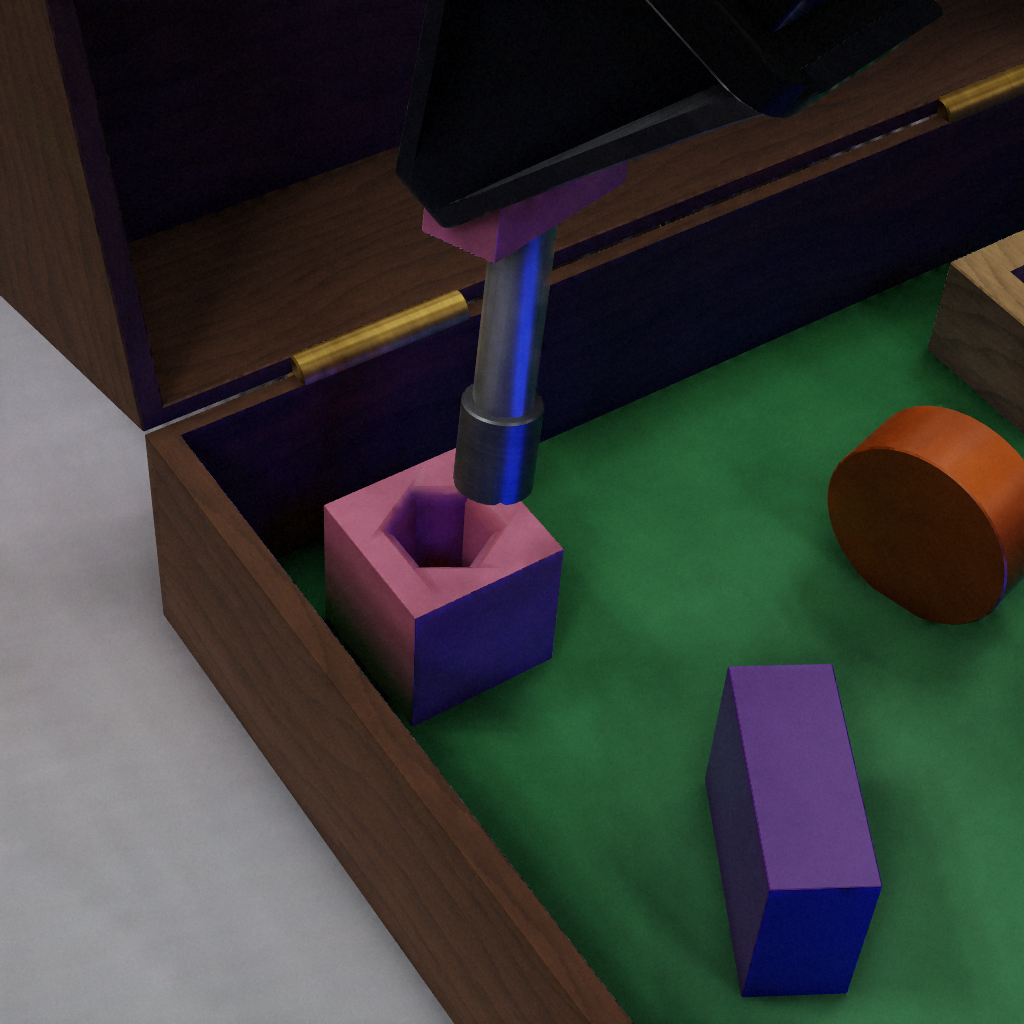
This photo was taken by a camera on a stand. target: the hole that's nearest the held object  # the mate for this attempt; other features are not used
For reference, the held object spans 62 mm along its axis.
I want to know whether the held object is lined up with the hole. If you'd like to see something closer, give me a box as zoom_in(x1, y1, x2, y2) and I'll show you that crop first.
zoom_in(250, 110, 800, 660)
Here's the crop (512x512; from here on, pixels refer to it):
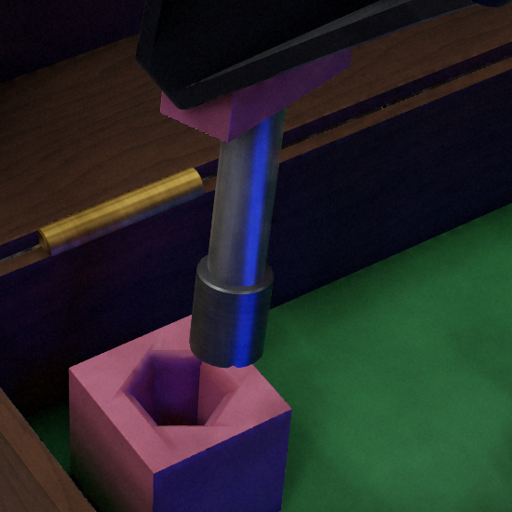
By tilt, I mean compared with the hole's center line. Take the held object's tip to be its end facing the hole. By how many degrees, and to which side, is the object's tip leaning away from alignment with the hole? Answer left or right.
3 degrees, left
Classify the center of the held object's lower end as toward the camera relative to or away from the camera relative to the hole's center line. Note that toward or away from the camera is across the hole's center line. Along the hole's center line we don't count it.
Toward
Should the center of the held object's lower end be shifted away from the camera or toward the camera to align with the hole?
Away
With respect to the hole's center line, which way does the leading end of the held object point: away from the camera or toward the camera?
Toward
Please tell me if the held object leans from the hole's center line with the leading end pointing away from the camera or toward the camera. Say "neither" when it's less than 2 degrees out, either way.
Toward
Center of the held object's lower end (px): x=226, y=347
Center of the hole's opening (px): x=180, y=387
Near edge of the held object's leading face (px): x=225, y=369
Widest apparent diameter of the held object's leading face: 75 px
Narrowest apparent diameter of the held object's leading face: 44 px
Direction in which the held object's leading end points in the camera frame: [-0.10, 0.80, 0.60]
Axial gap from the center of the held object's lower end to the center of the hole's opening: 16 mm
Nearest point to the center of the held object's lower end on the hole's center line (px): x=183, y=315
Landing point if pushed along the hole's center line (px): x=221, y=419
